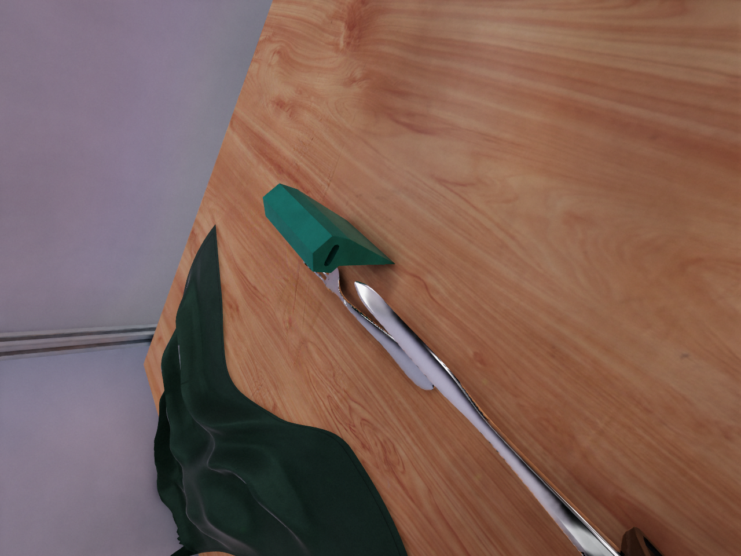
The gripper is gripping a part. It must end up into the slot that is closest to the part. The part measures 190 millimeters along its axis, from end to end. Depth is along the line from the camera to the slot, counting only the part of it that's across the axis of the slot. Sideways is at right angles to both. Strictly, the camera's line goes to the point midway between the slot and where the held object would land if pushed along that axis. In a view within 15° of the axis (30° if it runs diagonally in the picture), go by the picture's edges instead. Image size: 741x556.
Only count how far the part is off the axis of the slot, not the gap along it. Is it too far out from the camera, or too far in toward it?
Too far out from the camera, 15 mm.

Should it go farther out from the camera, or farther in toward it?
Farther in toward the camera, 15 mm.
